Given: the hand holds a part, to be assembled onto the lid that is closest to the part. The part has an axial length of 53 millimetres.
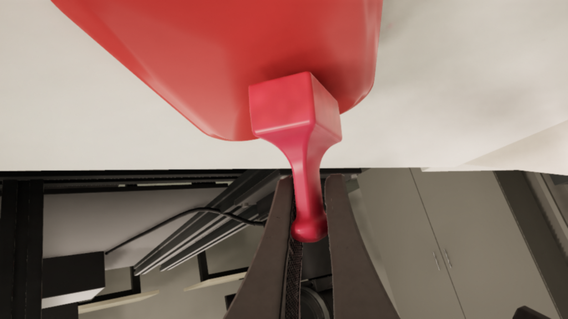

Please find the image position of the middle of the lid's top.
(266, 66)

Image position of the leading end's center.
(298, 94)

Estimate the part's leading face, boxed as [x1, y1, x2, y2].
[246, 69, 338, 111]

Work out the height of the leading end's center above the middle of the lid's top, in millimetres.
6.3

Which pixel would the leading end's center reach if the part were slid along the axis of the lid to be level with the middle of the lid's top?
(294, 79)

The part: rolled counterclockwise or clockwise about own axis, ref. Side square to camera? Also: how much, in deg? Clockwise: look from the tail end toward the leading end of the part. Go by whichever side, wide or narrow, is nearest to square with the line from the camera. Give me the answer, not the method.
17° counterclockwise

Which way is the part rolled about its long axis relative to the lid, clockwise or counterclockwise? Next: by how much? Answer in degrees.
12° counterclockwise

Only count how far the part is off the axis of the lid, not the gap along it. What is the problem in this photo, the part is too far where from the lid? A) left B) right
B

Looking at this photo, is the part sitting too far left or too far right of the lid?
It's sitting too far right.

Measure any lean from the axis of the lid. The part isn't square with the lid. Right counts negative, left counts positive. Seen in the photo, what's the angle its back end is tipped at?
8°

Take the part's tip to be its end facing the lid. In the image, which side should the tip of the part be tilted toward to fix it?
Left

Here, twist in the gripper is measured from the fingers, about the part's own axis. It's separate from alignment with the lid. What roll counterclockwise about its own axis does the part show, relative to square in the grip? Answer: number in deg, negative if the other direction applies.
10

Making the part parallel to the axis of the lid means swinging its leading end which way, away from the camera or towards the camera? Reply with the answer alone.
away

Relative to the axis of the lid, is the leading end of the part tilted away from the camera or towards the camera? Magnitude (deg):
12° towards

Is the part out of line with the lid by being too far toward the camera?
No

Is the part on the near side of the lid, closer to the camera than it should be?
No

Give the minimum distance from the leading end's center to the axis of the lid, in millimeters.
15.3
